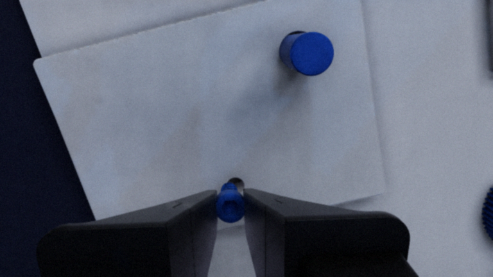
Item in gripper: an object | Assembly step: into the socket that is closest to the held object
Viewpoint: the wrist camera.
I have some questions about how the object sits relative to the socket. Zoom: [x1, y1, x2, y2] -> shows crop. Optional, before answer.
[170, 140, 270, 240]
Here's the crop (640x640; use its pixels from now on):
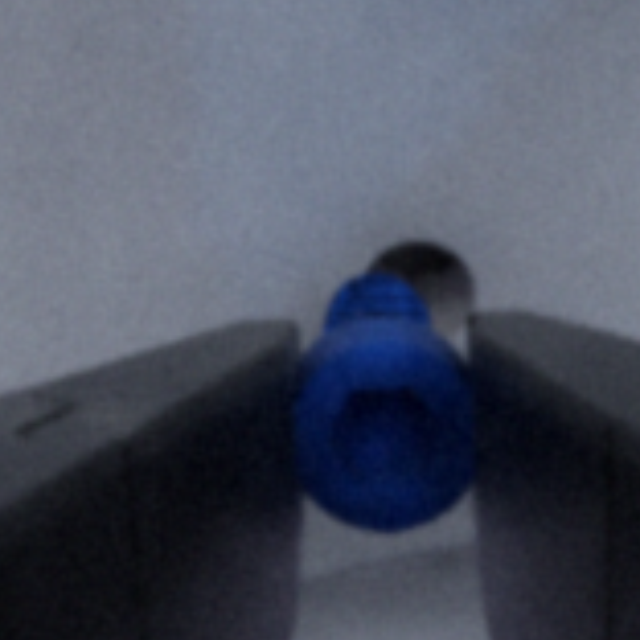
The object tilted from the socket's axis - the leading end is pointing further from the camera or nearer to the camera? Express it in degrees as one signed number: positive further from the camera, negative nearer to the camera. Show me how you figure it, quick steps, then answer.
If it were straight, the object would be seen about 25° from end-on
It's seen about 16° from end-on
Its back end leans 25 - 16 = 9° nearer to the camera, so its leading end points further from the camera
Answer: 9
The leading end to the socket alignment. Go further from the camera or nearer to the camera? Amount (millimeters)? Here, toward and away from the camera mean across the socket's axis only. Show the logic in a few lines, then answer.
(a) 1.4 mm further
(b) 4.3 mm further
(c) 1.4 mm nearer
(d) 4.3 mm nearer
Leading end at (377, 323), socket at (417, 296)
Gap along the axis ≈ 8.4 mm
Pushed straight in, it lands at (381, 278)
Its miss has a component of 15.6 px nearer to the camera
Scale that way ≈ 11.54 px/mm
Offset = 15.6 / 11.54 = 1.4 mm
Answer: a
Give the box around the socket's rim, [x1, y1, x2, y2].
[360, 243, 473, 347]
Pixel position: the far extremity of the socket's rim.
(413, 347)
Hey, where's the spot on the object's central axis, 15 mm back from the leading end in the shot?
(381, 381)
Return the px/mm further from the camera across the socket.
11.5
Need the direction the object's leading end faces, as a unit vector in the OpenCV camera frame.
[-0.07, -0.12, 0.99]
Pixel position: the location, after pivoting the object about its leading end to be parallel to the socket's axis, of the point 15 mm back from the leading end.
(370, 415)
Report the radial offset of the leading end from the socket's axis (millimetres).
3.2
